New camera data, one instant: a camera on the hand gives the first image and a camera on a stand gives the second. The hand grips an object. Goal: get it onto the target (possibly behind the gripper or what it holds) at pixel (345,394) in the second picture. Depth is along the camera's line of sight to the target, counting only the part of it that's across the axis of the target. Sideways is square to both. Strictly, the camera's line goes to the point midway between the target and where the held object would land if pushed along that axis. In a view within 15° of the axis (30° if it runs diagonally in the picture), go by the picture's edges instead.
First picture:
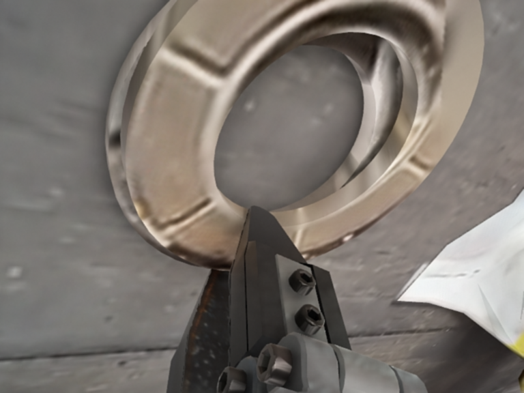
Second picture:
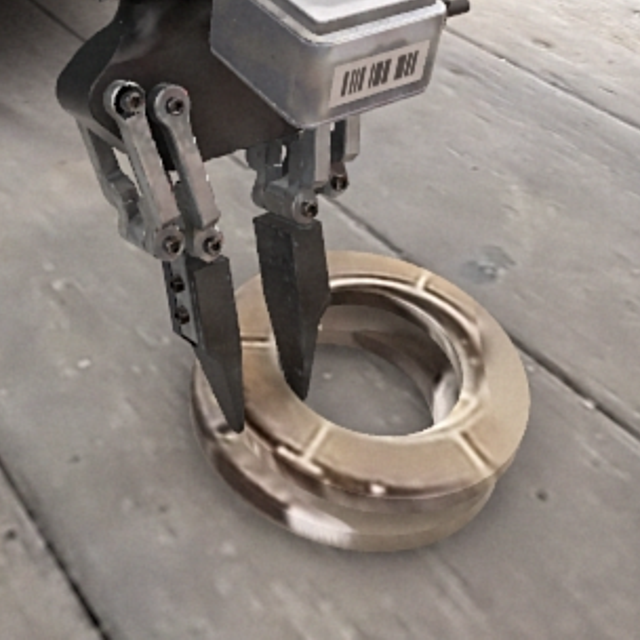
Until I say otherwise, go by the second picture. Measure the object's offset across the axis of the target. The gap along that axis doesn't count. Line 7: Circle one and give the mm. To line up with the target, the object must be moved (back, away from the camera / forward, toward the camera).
Forward, toward the camera, 7.1 mm
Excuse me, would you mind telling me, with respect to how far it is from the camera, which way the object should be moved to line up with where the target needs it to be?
Nearer the camera
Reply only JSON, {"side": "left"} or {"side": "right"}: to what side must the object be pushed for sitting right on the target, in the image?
{"side": "left"}
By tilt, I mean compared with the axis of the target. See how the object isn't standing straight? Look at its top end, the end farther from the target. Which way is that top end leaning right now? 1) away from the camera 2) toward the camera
2
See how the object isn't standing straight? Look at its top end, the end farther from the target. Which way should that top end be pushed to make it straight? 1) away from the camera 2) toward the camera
1
